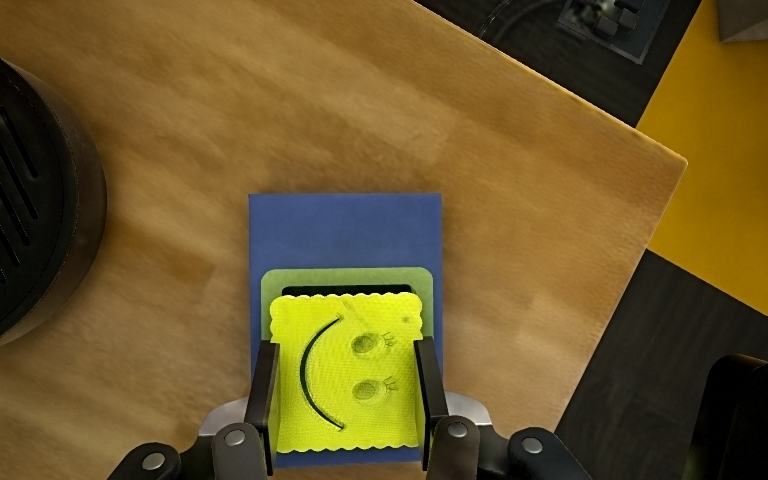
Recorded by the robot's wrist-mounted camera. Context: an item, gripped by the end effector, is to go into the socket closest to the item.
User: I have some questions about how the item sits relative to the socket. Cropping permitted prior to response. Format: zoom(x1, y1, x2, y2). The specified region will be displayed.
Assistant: zoom(230, 180, 530, 480)
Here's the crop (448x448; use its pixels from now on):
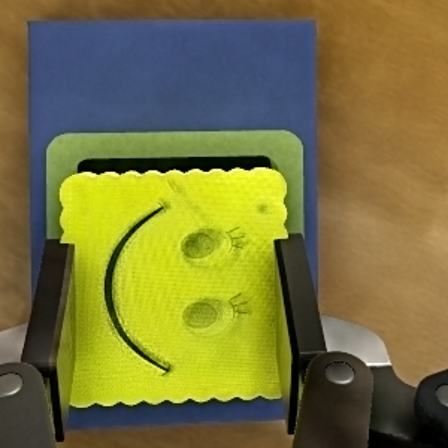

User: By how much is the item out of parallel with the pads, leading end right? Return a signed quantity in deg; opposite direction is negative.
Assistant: 0

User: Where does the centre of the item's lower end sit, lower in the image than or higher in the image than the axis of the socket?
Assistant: lower

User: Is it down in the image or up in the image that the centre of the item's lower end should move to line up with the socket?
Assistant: up

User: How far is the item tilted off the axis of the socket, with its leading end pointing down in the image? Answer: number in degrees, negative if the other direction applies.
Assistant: 5

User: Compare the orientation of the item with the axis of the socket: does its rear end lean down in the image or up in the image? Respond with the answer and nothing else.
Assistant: up
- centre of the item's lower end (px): (176, 271)
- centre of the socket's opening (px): (177, 260)
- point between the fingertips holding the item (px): (176, 265)
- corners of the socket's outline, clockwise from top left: (71, 159), (278, 155), (280, 358), (74, 367)
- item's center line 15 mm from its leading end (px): (176, 281)
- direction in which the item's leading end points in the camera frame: [-0.06, 0.07, 1.00]

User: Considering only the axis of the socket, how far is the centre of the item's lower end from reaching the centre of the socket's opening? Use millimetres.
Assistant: Can't tell exactly from nearly end-on: roughly 0 to 8 mm. A side view would settle it.
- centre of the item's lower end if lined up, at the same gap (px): (178, 263)
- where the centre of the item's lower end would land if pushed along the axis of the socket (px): (176, 268)
